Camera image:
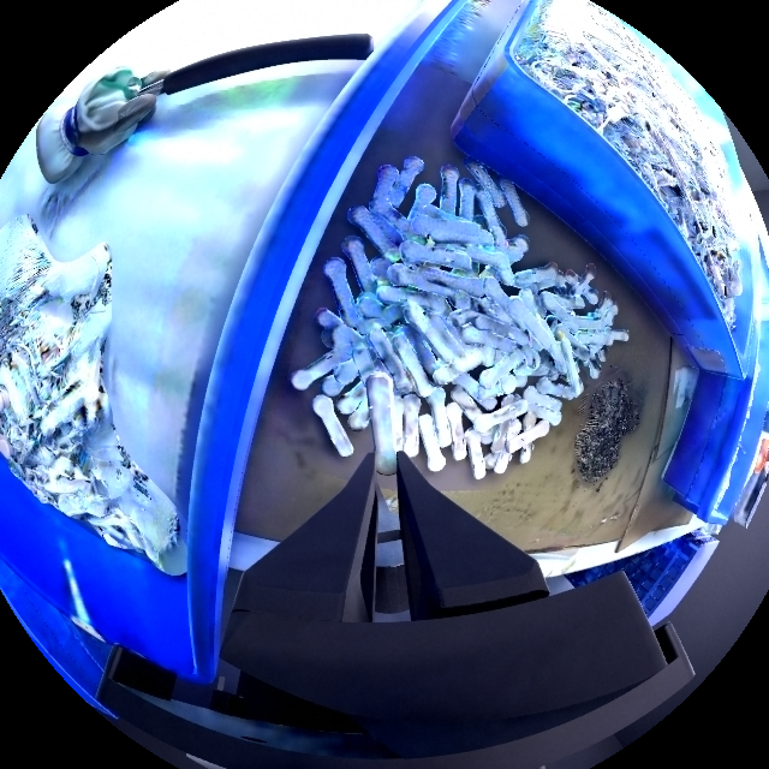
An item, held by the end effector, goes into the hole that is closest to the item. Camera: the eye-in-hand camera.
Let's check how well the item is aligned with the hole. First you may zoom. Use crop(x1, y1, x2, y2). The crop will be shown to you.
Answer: crop(260, 350, 540, 630)
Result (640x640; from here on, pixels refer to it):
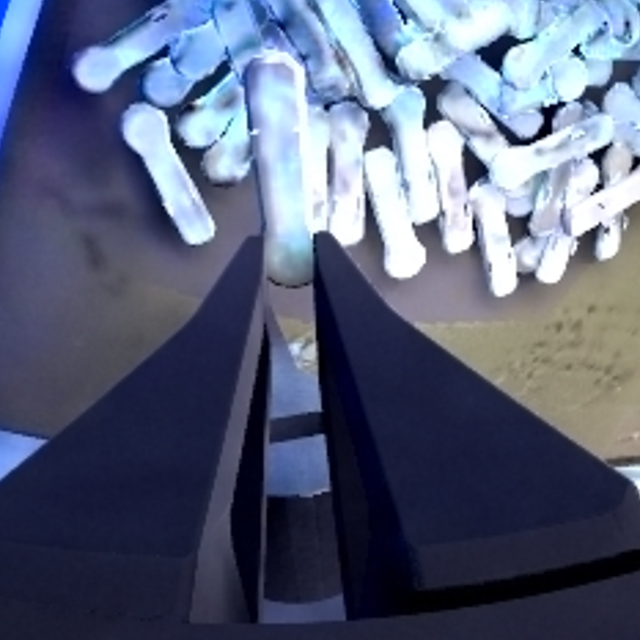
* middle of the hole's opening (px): (287,428)
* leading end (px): (294,287)
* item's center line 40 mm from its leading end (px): (270,60)
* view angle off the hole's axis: 49°

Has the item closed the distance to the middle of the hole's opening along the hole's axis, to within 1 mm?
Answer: no
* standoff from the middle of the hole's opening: 32.1 mm
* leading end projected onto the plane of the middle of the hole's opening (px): (307,424)
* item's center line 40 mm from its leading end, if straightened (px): (272,60)

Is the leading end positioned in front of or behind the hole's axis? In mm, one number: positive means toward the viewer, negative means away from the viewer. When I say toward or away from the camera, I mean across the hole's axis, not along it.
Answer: -0.5

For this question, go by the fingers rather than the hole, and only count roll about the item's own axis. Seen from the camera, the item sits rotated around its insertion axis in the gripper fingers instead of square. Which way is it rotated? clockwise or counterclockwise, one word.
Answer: clockwise

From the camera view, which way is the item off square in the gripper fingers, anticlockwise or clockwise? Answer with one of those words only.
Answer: clockwise

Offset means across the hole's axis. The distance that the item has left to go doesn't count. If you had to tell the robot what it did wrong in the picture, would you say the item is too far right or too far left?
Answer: I'd say it's too far right.

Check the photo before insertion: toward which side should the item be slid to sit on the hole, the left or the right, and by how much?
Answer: The left, 4.1 mm

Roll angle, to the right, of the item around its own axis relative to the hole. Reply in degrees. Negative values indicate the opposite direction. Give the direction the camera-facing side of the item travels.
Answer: -16
